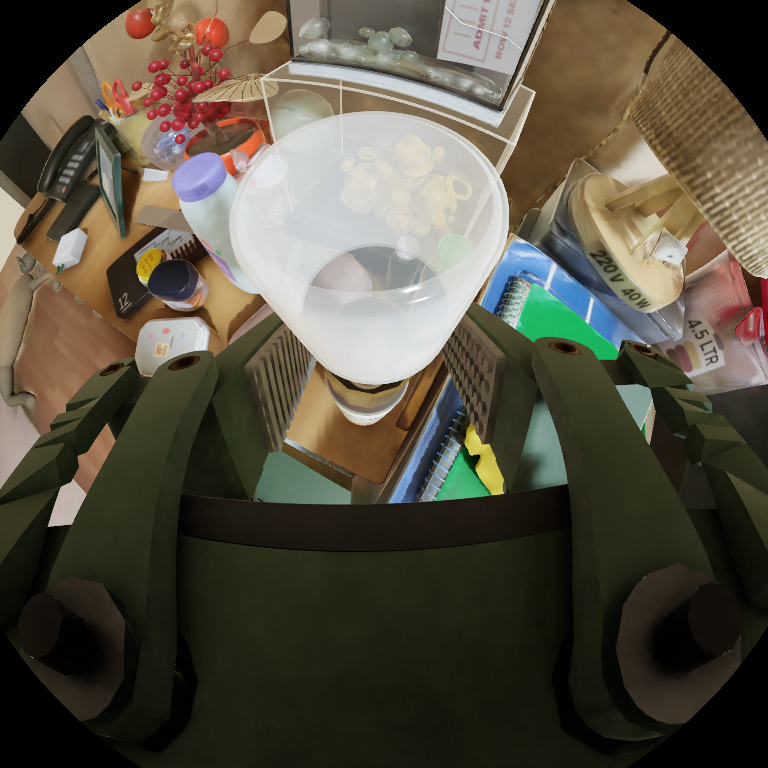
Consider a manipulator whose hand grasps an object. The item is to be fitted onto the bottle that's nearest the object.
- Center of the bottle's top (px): (370,345)
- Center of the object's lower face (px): (375,308)
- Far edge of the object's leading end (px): (383,244)
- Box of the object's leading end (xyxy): [299, 244, 451, 384]
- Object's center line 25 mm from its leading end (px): (372,268)
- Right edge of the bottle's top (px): (422,351)
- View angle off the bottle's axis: 17.1°
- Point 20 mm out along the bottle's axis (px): (373,327)
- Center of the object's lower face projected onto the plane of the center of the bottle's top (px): (371,336)
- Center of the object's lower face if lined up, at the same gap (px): (374,318)
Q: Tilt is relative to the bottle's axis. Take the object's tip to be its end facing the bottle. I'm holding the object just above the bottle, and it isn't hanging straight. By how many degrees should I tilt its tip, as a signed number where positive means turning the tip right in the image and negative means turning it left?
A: -4.2°
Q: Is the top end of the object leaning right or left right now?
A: Left
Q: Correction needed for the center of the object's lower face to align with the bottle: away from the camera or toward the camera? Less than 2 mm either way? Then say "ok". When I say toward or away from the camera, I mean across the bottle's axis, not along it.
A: Toward
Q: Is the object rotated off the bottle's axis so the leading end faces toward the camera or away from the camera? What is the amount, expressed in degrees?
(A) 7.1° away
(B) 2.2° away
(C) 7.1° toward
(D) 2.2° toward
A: B
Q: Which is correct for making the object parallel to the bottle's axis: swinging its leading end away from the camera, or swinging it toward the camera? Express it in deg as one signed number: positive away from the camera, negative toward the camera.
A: -2.2
